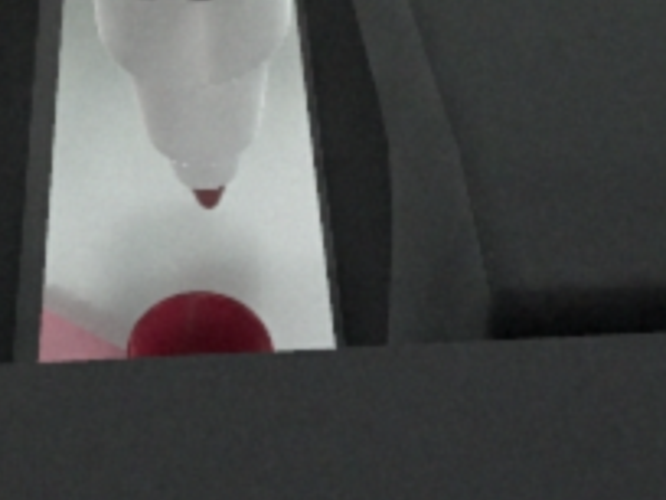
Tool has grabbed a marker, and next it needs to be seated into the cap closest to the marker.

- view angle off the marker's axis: 38°
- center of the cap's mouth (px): (200, 352)
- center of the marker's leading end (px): (209, 207)
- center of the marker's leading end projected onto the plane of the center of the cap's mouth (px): (197, 370)
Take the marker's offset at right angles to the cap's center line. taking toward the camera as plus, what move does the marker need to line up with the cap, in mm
-2 mm
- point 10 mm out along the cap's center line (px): (205, 292)
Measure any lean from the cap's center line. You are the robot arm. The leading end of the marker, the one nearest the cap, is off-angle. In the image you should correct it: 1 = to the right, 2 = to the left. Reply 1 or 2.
2
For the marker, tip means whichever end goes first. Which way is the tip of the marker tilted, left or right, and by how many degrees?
Right, 6 degrees
